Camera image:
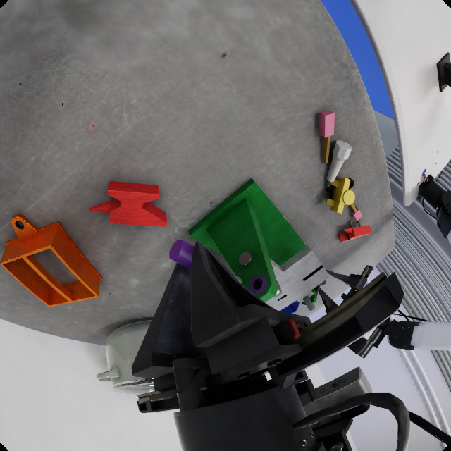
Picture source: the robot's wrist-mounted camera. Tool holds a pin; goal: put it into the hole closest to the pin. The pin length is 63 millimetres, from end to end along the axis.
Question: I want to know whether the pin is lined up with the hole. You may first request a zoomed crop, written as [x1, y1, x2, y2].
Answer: [200, 260, 300, 360]
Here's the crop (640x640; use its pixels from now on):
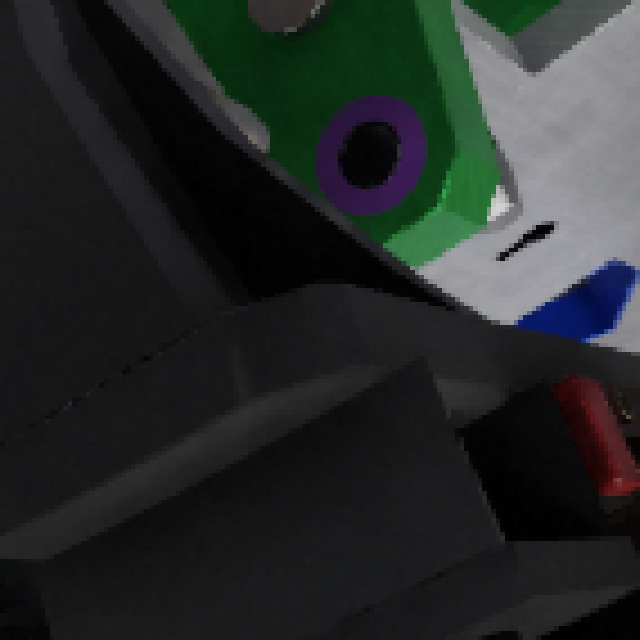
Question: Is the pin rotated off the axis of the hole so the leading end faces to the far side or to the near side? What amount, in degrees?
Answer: Unclear from this view: probably between 36° to the near side and 0°. I'd look again from closer, or from another side.
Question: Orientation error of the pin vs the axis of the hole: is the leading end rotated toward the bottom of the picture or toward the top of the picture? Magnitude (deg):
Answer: Unclear from this view: probably between 18° up and 18° down. I'd look again from closer, or from another side.
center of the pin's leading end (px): [253, 147]
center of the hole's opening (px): [370, 154]
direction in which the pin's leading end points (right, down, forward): [0.68, 0.49, 0.55]
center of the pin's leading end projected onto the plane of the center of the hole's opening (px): [368, 196]
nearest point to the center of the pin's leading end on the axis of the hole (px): [256, 100]
